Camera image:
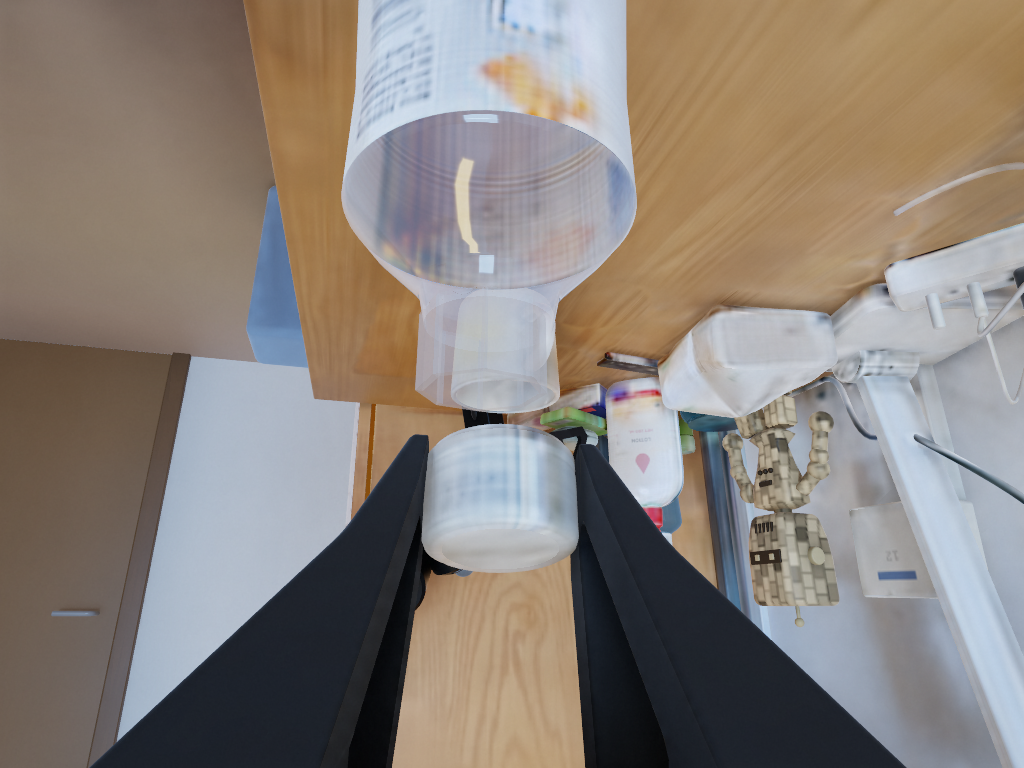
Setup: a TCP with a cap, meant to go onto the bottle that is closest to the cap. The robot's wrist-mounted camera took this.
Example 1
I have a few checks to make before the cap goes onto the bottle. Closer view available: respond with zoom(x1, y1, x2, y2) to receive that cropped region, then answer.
zoom(320, 310, 600, 590)
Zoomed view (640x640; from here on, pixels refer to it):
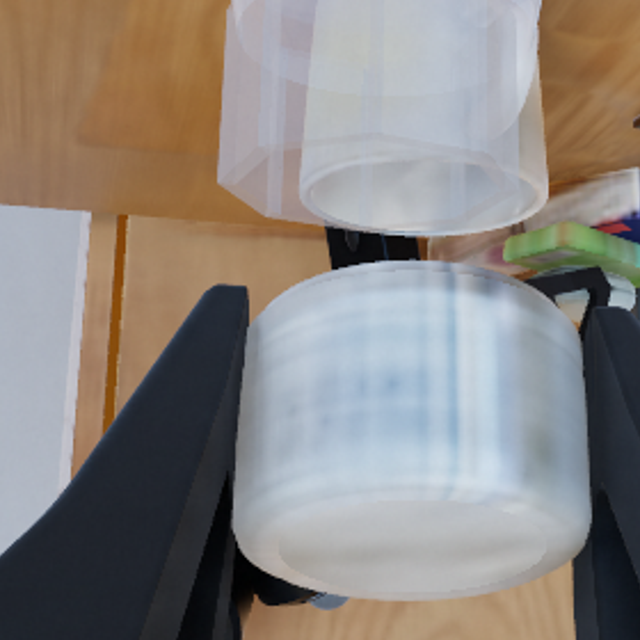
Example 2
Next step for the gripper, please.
Tilt the cap's back end 14.9° further from the camera, pivoting on its leading end. Move the cap 4 mm to the left and 14 mm nearer to the camera. Then guide it straight on.
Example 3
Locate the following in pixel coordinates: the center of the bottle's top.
(369, 187)
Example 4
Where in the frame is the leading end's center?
(411, 334)
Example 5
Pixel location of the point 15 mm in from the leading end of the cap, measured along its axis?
(412, 498)
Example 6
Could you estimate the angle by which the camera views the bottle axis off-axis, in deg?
70.9°
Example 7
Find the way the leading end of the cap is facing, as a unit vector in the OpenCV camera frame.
[-0.02, -0.82, 0.57]
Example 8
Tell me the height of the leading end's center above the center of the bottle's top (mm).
9 mm
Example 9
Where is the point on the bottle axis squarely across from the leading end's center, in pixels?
(367, 293)
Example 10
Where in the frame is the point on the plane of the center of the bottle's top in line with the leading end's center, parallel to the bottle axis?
(412, 237)
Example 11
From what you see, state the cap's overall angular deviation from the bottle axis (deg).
14.9°
